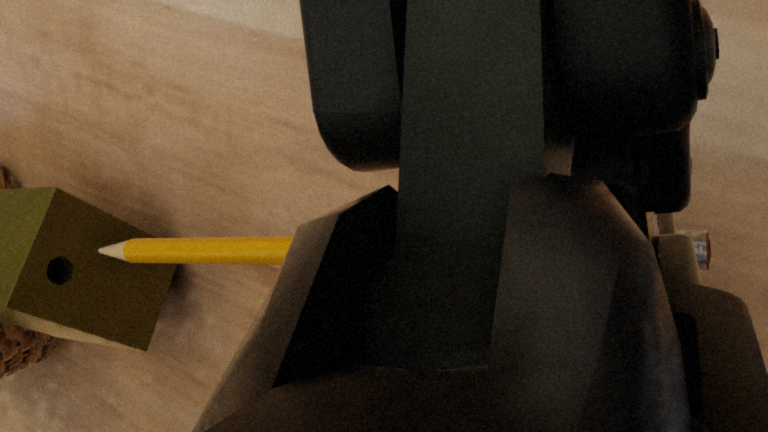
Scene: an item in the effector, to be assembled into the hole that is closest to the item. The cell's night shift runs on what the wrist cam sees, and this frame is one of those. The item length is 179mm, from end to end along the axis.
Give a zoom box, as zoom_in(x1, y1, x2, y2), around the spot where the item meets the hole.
zoom_in(30, 170, 170, 310)
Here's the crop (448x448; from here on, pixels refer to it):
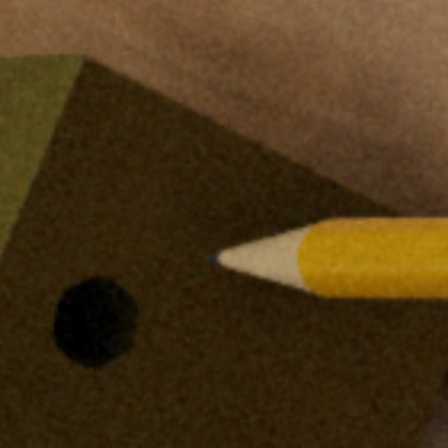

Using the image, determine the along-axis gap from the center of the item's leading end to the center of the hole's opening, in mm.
9.4 mm

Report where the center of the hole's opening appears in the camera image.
[96, 322]

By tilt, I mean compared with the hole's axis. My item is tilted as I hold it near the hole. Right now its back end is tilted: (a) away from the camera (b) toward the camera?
a

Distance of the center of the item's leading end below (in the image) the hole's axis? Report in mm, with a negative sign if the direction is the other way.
-7.0

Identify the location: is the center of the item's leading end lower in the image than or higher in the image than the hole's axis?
higher

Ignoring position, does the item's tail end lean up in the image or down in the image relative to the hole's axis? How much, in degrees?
up, 1.5°

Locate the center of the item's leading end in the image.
[205, 258]

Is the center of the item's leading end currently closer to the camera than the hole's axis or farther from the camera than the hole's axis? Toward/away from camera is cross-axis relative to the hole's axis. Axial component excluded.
farther

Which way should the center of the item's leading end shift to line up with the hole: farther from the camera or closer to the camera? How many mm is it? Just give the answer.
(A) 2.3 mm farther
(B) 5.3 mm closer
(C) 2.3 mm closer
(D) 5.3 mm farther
B

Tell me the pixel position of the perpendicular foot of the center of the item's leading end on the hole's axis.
[150, 325]

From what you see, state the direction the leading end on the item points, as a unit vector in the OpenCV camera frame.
[-0.87, 0.03, 0.49]

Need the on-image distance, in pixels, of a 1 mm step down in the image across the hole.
10.0
